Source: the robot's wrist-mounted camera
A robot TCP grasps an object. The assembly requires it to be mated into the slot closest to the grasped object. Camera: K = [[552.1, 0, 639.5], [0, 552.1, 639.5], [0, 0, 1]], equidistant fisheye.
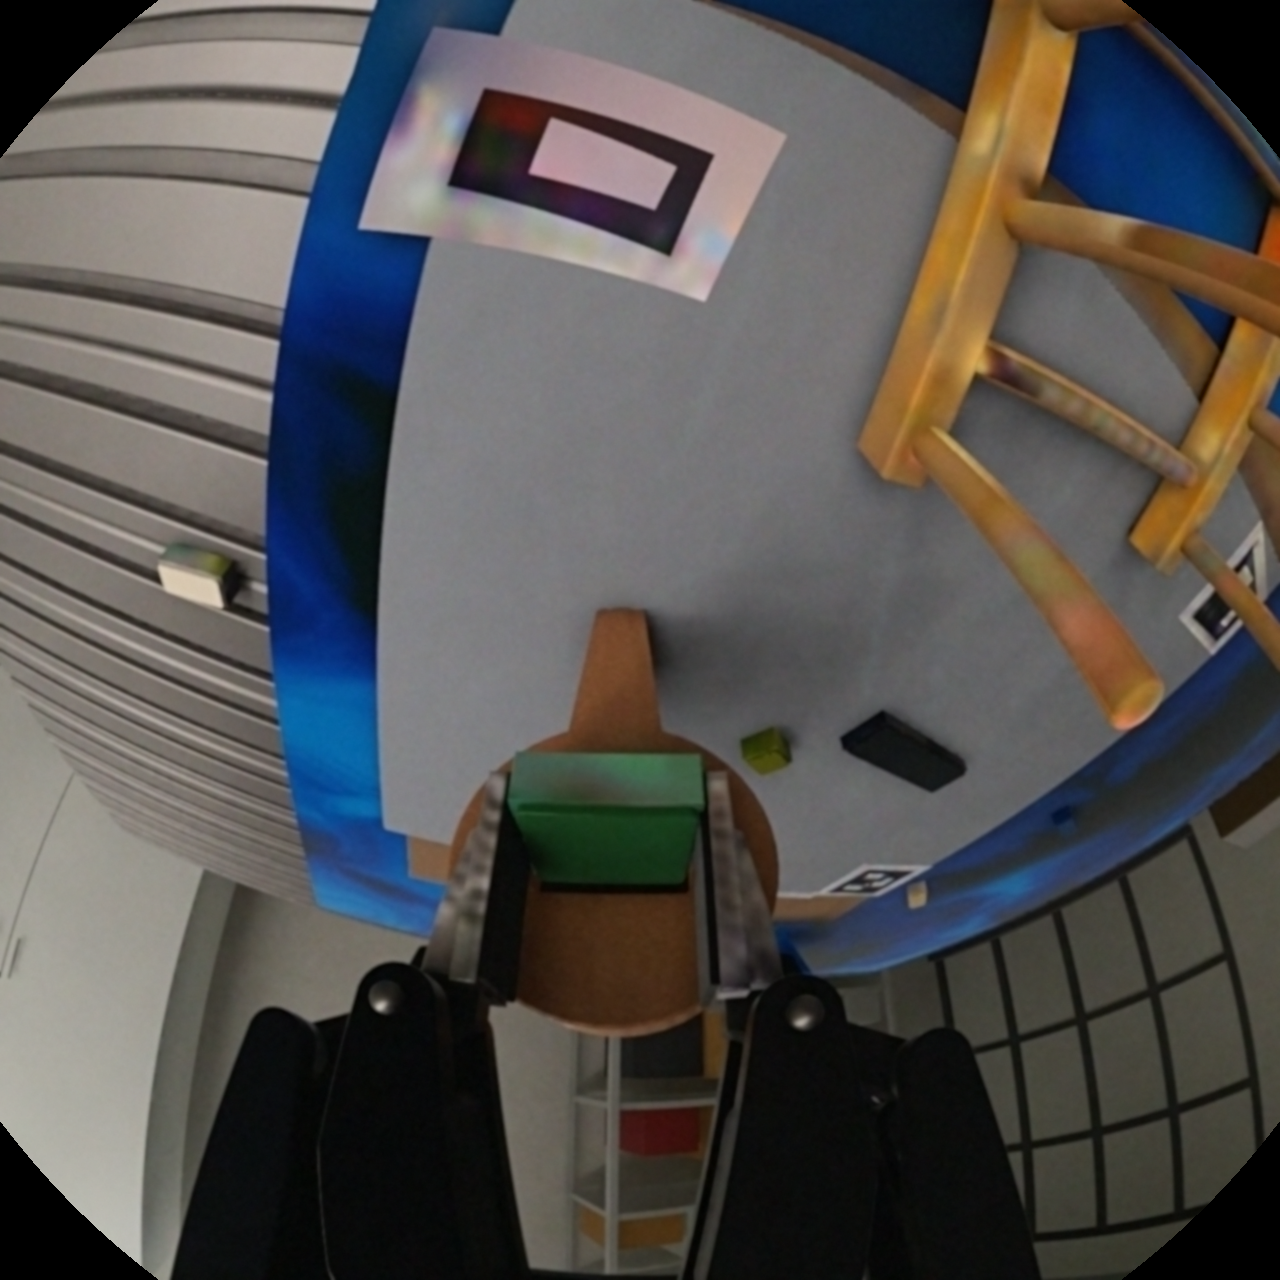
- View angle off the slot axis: 21.6°
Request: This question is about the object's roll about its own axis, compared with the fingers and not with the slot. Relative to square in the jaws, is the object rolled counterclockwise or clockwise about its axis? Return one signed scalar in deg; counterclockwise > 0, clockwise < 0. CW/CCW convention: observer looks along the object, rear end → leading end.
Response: 0.5
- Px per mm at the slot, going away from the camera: 4.2
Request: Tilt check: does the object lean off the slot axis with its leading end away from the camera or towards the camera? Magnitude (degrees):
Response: 2.2° towards
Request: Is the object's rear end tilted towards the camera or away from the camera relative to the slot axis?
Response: Away
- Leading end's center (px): [610, 861]
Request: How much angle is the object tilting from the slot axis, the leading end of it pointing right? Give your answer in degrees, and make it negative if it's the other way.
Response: -3.4
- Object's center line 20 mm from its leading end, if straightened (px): [602, 821]
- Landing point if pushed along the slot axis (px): [612, 868]
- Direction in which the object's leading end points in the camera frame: [-0.02, 0.73, 0.68]
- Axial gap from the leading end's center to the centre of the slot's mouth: 4.3 mm
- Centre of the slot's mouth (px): [609, 860]
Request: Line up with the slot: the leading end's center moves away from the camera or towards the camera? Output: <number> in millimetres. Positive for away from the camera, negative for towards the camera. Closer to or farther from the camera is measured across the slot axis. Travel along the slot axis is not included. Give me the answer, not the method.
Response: 1.9
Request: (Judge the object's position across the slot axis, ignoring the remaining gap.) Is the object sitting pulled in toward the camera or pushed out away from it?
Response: Pulled in toward the camera, 1.9 mm.
